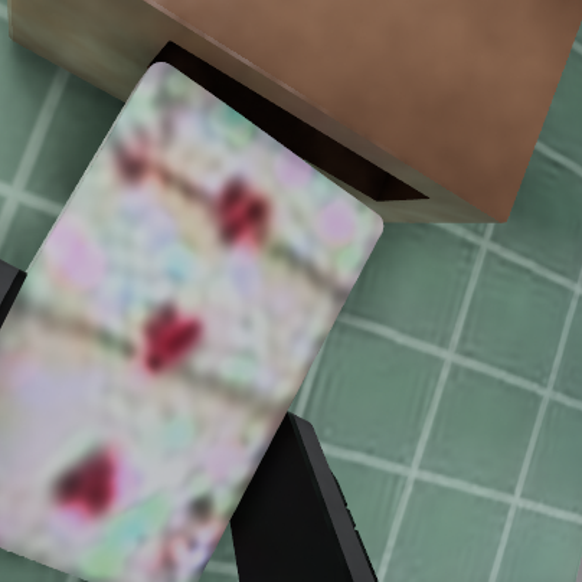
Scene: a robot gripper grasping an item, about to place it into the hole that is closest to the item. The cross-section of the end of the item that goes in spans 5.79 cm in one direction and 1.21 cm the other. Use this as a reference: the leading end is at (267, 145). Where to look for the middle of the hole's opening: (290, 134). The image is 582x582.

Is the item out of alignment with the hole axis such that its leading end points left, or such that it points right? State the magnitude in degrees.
right, 6 degrees
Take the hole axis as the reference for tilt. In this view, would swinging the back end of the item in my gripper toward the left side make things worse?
Yes
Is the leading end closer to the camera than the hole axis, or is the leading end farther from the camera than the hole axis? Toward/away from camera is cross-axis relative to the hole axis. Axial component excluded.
farther
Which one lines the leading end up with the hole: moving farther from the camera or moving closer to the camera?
closer
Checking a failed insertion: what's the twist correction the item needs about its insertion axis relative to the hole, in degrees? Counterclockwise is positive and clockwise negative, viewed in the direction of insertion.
-2°
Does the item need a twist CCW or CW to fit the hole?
It needs a 2° twist CW.
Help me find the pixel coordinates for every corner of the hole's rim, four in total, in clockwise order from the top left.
(169, 39), (431, 198), (377, 201), (146, 67)
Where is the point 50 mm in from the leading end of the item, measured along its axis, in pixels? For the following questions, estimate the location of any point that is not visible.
(146, 362)
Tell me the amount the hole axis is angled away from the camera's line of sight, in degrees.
69 degrees
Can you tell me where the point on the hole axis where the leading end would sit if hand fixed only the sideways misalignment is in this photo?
(283, 149)
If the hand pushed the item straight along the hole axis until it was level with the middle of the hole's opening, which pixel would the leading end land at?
(274, 130)
